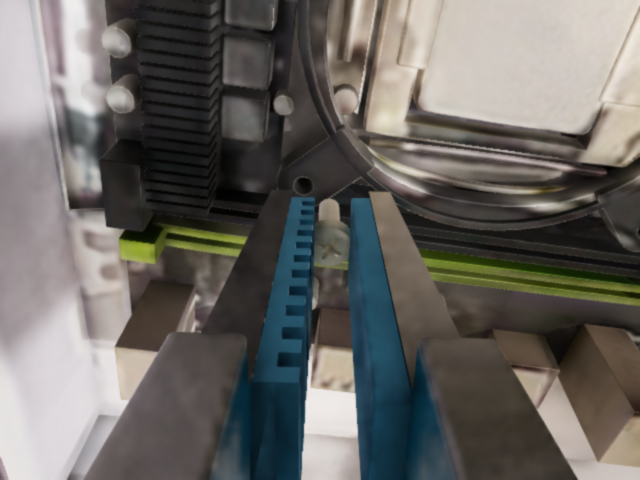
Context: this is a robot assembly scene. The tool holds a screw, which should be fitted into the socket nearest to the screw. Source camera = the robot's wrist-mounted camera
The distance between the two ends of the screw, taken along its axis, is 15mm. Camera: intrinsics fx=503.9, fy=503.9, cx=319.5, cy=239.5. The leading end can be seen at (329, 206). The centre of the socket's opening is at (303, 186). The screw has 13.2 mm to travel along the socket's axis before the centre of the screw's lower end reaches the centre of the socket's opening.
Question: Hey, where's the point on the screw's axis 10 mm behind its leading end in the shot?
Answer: (329, 232)

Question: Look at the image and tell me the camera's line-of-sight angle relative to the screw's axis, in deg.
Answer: 28

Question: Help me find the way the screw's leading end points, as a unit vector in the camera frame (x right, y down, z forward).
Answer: [0.01, -0.53, 0.85]

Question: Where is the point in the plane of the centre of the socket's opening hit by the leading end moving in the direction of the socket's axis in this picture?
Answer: (330, 177)

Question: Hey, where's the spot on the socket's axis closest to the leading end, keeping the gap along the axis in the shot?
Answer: (299, 216)

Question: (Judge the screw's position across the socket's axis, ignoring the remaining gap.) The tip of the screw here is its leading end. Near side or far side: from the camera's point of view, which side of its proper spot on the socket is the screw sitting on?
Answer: Near side

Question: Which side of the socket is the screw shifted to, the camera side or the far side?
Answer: The camera side, 2.7 mm.

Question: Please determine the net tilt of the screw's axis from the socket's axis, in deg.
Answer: 2
